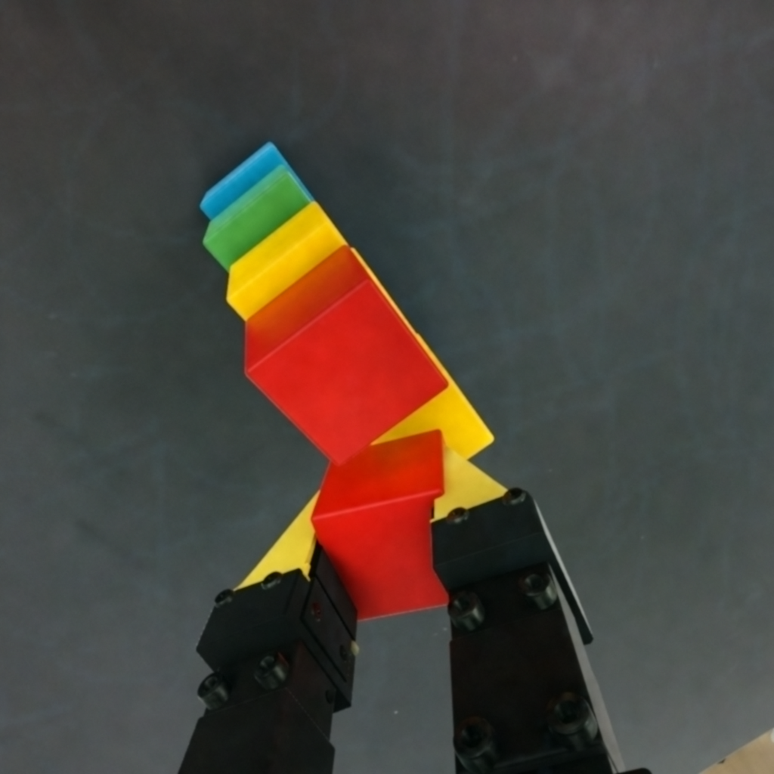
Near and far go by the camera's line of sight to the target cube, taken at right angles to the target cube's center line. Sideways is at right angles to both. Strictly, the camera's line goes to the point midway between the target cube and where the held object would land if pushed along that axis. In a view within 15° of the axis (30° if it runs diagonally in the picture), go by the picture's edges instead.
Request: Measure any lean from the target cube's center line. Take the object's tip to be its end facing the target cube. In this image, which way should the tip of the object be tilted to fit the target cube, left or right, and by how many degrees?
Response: Left, 14 degrees
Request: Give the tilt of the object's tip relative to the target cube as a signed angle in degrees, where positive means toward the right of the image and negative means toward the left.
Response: +14°
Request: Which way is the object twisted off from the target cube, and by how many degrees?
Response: Clockwise, 17°
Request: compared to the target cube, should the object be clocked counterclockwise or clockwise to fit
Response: counterclockwise
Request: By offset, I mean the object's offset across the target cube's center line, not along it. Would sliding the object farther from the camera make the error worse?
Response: Yes
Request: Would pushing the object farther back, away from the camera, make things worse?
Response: Yes
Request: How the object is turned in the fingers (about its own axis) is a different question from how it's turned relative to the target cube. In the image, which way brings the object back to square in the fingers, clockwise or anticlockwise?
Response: anticlockwise
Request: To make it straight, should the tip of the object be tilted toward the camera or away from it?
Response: The tip should be tilted 12° toward the camera.
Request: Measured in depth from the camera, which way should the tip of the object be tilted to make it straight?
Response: Toward the camera
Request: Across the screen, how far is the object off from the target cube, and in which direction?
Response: 13 mm to the left
